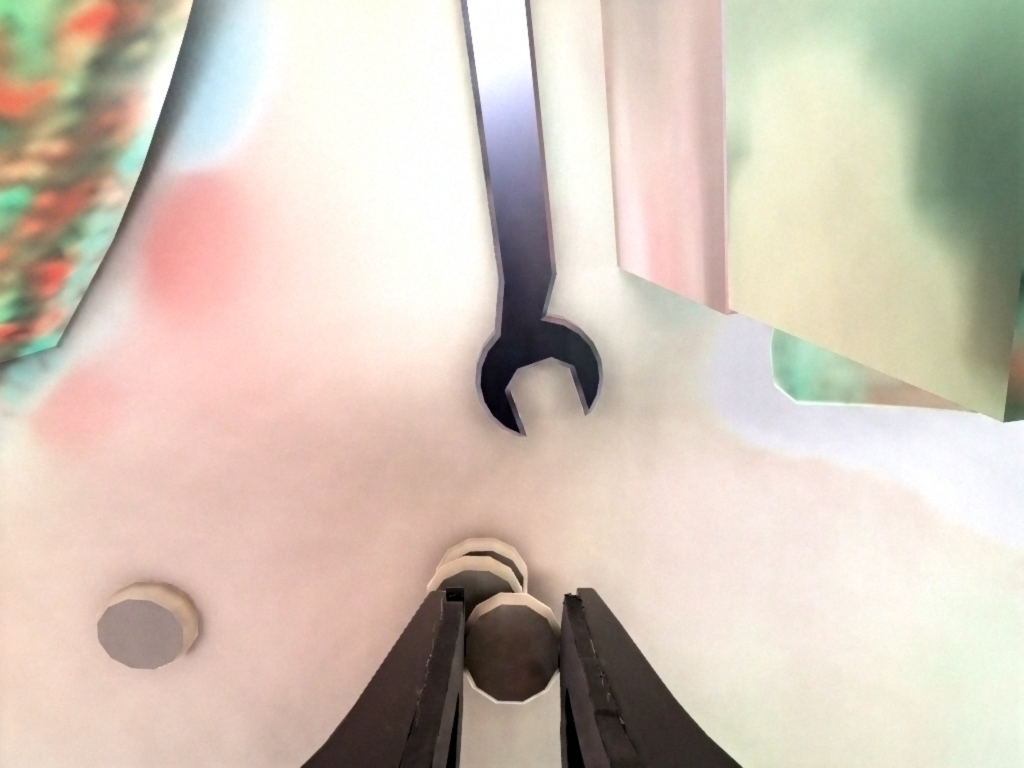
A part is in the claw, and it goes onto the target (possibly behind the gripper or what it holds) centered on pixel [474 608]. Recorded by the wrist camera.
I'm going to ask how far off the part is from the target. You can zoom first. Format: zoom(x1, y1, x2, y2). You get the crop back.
zoom(390, 468, 690, 768)
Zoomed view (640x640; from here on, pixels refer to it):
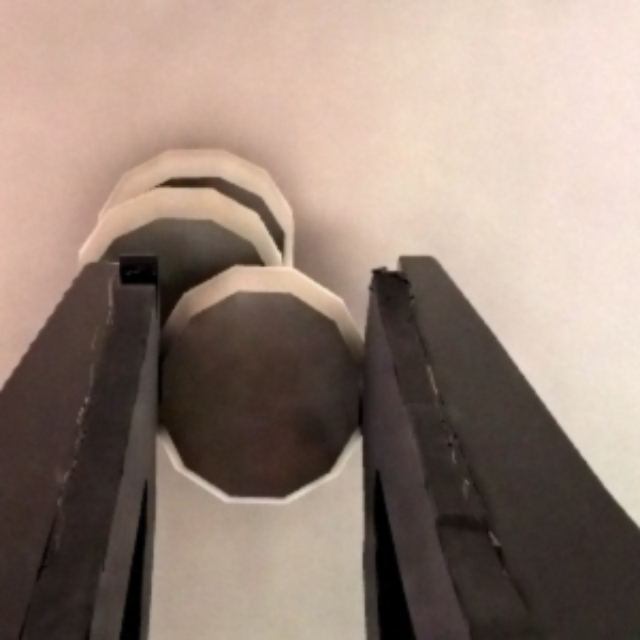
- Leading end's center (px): (259, 374)
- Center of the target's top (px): (179, 300)
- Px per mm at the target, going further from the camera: 11.2
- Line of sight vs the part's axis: 16.5°
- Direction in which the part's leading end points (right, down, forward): [-0.01, 0.11, 0.99]
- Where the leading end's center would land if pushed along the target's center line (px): (255, 327)
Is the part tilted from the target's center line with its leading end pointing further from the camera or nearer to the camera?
Further
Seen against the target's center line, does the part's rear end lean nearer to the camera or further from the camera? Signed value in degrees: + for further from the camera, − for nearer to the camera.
-22.5
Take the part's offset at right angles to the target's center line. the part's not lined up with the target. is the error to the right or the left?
to the right
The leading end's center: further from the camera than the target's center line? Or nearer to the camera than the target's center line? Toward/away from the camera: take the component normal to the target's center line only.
Further
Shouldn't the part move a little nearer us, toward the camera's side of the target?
Yes
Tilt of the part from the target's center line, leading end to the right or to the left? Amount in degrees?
1.7° right
